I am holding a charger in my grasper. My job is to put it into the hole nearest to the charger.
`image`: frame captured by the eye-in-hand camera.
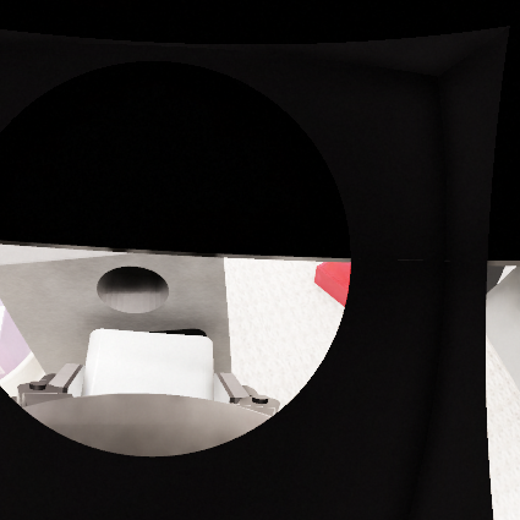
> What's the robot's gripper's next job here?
Turn the charger 13° counterclockwise, as seen from its back end. Shift the charger 9.6 mm away from the camera. Then slide it straight in.

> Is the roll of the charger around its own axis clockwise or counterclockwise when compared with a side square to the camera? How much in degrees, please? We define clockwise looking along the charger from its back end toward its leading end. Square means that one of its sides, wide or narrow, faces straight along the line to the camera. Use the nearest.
Clockwise, 2°
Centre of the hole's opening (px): (150, 349)
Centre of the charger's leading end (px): (150, 349)
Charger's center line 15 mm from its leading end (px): (148, 381)
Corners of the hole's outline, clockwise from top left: (86, 335), (205, 327), (210, 362), (101, 368)
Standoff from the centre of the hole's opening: 6.2 mm
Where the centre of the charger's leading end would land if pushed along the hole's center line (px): (150, 337)
